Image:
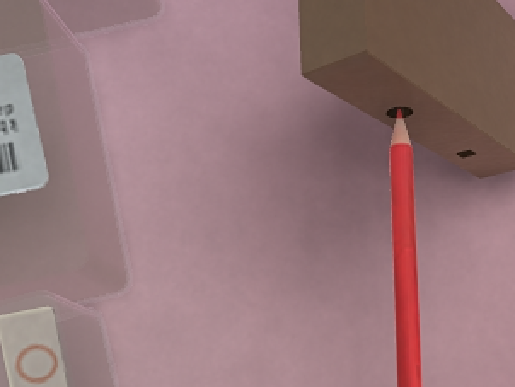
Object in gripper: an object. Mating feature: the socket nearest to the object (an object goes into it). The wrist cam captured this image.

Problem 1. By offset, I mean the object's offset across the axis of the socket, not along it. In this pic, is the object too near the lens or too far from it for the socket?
Too near
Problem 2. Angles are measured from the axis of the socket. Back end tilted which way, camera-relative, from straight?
Toward the camera.
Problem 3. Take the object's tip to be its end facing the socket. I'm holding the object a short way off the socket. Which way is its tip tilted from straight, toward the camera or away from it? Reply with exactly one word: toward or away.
away
